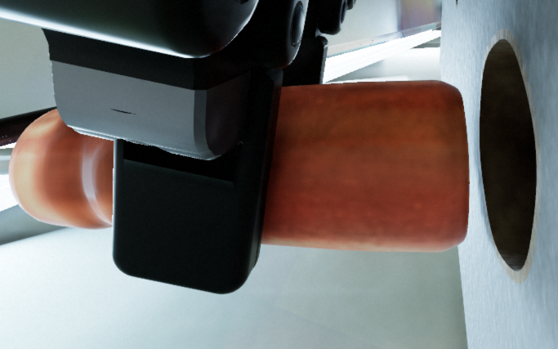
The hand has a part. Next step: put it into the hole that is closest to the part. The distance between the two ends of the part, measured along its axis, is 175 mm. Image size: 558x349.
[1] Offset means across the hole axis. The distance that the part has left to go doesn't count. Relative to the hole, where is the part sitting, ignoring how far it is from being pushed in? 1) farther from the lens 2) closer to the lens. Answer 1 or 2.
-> 1
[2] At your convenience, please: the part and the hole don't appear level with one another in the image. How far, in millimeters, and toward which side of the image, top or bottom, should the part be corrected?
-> Toward the top, 2.0 mm
